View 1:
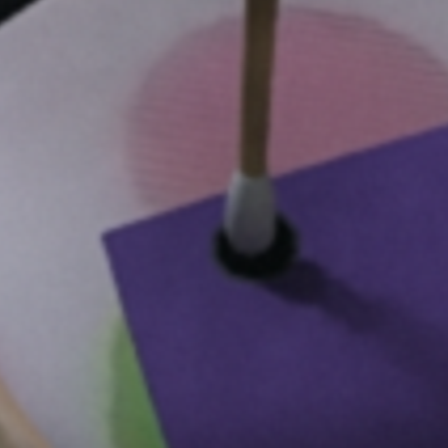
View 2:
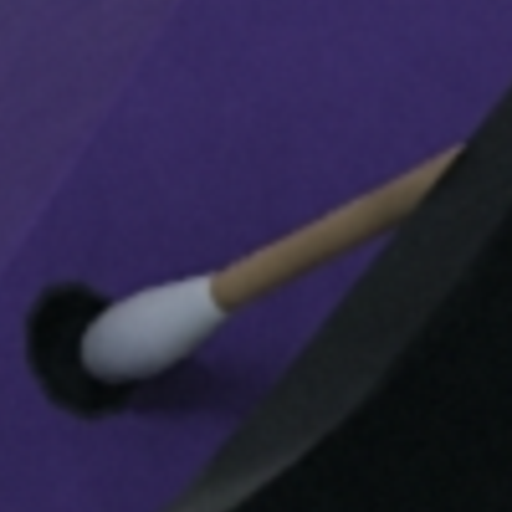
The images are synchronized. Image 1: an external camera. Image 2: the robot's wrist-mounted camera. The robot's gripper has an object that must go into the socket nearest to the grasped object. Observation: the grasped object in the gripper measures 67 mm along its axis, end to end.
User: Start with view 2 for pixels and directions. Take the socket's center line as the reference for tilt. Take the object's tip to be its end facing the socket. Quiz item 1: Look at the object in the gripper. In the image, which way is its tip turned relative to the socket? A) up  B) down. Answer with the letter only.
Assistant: B
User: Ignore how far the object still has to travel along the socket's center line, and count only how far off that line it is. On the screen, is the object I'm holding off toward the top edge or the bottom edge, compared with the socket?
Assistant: bottom
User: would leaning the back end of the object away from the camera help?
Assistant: no
